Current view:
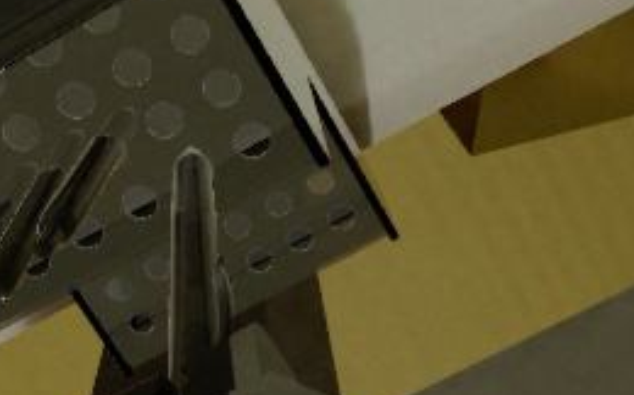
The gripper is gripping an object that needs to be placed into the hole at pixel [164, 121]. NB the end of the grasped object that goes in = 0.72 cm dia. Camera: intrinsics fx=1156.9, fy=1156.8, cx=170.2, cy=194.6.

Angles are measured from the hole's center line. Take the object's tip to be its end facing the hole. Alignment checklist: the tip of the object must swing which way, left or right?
right

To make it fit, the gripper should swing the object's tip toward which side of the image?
Right

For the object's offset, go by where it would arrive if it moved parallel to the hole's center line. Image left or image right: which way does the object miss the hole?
Image right

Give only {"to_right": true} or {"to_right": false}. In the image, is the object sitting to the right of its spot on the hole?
{"to_right": true}

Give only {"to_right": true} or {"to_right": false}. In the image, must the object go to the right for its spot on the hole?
{"to_right": false}

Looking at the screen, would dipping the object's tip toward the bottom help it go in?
Yes
